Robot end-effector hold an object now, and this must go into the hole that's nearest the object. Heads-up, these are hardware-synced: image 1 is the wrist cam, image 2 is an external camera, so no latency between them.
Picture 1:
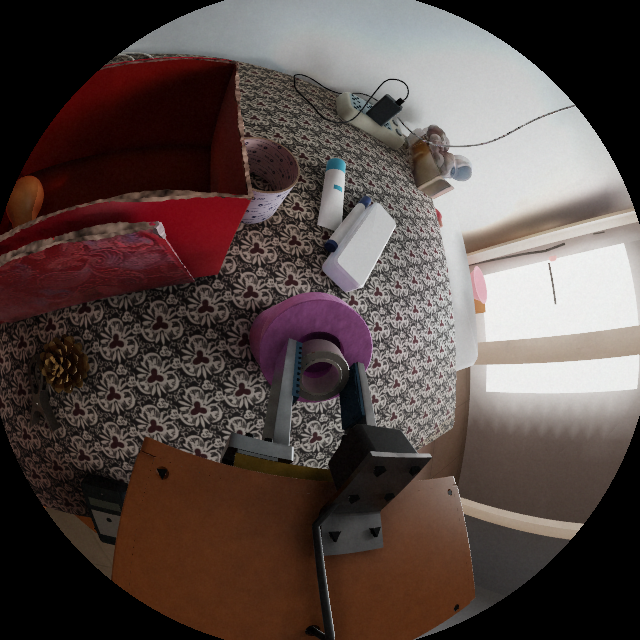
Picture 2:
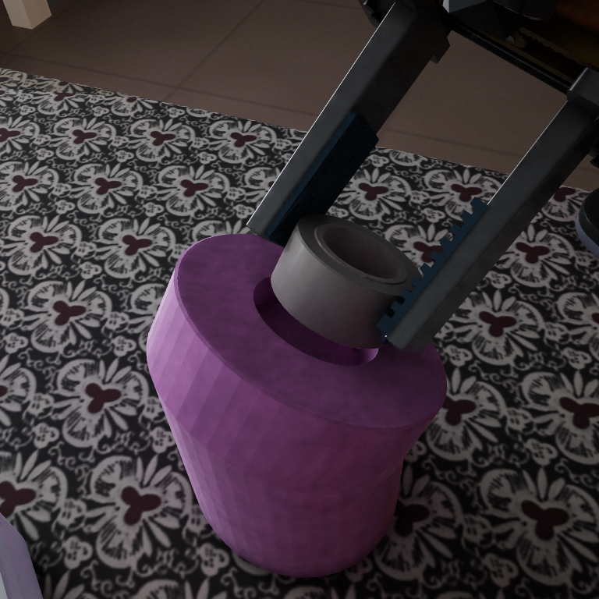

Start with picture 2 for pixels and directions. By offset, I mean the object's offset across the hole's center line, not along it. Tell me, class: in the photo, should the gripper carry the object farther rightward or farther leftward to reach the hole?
It should carry it farther leftward.
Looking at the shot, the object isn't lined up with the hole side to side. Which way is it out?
Right
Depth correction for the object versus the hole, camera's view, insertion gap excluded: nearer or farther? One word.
nearer
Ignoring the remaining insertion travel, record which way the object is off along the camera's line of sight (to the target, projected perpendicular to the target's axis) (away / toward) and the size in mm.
Away, 3.2 mm
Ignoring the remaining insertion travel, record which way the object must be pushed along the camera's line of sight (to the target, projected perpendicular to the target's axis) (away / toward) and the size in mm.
Toward, 3.2 mm
